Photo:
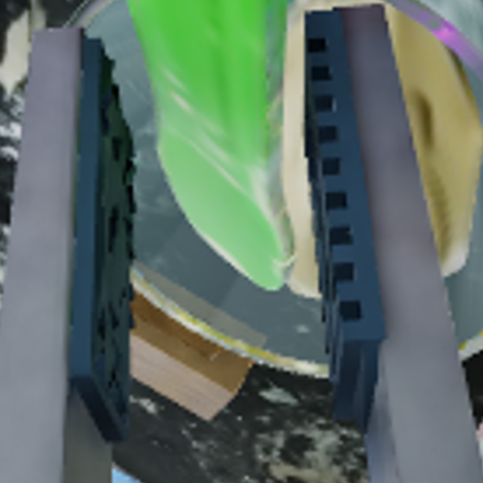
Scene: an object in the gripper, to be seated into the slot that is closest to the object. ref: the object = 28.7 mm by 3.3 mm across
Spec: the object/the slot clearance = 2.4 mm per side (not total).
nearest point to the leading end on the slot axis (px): [180, 260]
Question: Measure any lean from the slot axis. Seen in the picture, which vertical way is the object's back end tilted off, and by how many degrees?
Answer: Down, 2°
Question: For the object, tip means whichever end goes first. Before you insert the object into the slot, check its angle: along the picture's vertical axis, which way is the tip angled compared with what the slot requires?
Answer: Up
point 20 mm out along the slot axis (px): [170, 295]
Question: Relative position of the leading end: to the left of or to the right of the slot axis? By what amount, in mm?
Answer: right, 10.8 mm
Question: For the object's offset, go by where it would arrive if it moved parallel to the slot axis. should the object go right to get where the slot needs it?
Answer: no
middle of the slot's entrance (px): [164, 314]
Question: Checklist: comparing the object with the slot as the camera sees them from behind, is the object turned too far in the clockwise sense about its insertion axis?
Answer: Yes
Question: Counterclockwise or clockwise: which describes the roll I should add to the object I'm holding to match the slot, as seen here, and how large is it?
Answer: Counterclockwise, 12°.
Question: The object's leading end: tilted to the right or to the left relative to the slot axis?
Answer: right
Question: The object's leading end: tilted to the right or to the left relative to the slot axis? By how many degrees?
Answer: right, 10 degrees
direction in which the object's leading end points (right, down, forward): [0.03, 0.27, 0.96]
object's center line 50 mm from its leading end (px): [221, 174]
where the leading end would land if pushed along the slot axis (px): [206, 310]
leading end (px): [233, 256]
